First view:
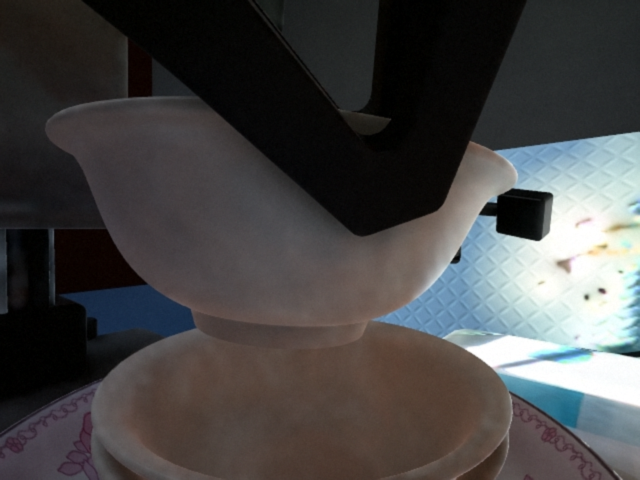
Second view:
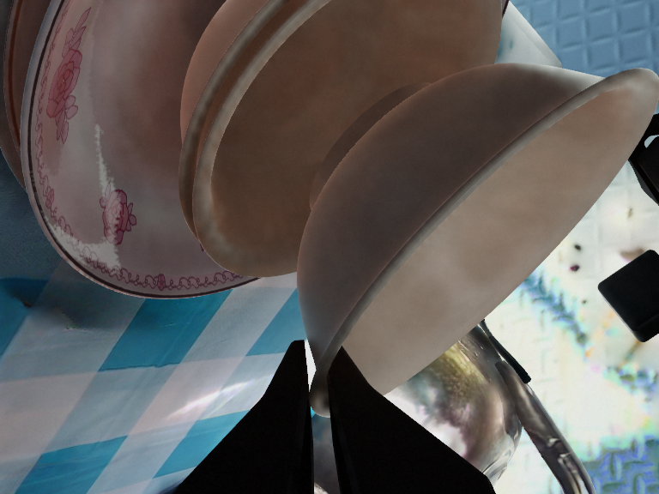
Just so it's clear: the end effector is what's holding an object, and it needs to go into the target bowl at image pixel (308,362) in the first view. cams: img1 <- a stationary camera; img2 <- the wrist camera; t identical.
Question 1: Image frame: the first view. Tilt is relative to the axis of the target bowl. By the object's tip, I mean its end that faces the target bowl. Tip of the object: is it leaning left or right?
Left.
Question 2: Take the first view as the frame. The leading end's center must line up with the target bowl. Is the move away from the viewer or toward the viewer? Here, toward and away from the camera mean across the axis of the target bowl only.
away
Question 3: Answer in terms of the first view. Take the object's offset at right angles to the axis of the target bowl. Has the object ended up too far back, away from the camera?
No
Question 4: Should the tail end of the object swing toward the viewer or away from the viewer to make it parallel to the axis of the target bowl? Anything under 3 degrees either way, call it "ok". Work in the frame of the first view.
ok
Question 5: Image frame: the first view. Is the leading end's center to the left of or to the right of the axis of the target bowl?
left
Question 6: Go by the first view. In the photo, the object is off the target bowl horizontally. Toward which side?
The left side
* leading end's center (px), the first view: (281, 322)
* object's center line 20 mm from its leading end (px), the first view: (286, 254)
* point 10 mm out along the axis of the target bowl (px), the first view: (308, 331)
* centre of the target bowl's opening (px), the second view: (359, 136)
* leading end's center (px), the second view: (377, 155)
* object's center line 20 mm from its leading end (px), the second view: (427, 202)
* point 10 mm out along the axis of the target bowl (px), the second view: (381, 155)
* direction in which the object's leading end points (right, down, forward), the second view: [-0.63, -0.68, 0.37]
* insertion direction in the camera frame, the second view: [-0.63, -0.64, 0.44]
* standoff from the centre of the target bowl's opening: 14.7 mm
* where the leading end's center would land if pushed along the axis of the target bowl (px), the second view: (343, 124)
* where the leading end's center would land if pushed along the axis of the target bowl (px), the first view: (280, 372)
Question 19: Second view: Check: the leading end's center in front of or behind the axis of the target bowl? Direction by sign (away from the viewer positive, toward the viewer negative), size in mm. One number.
-10.7
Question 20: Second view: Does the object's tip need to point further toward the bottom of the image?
Yes
